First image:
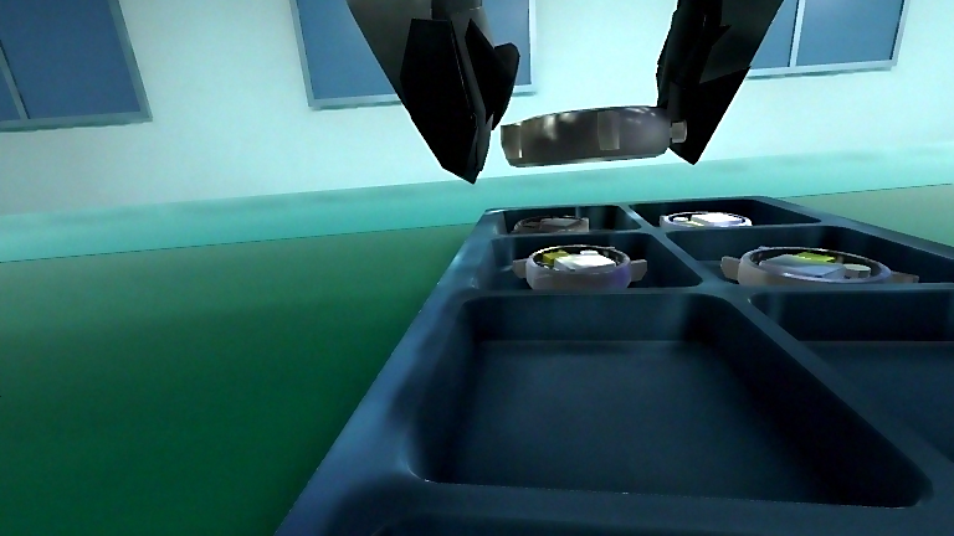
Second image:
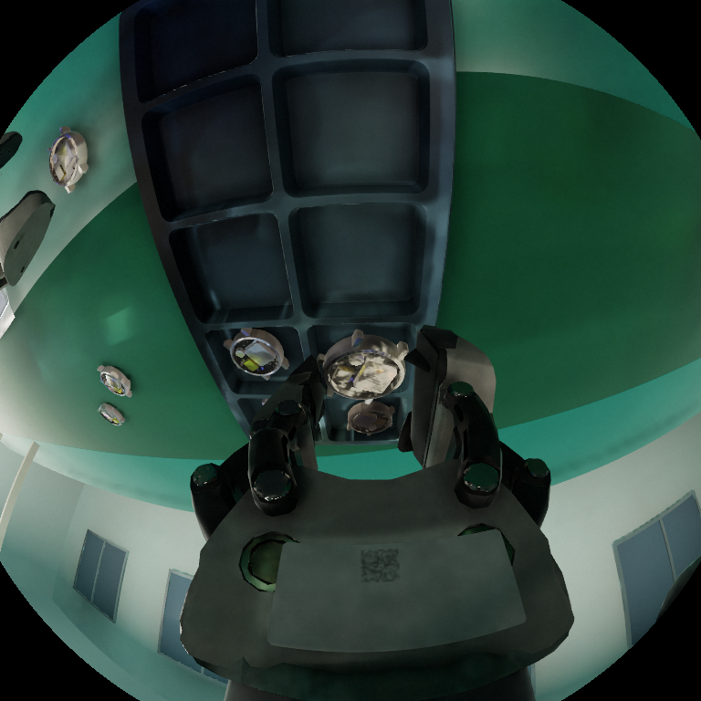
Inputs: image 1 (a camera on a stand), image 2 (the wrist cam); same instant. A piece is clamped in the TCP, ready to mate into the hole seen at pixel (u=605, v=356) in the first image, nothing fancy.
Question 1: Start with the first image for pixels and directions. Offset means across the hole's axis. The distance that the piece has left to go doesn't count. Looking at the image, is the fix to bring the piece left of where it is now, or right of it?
The fix is to bring it right.
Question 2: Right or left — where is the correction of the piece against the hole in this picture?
Right
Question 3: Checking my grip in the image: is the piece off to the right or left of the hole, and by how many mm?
Left, 5.1 mm
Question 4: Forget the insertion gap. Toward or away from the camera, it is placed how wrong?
Too far away from the camera
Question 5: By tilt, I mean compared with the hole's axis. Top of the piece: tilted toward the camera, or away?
Away
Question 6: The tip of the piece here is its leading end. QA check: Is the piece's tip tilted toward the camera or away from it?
The tip is tilted 4° toward the camera.
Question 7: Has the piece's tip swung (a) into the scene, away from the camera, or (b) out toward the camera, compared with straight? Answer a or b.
b
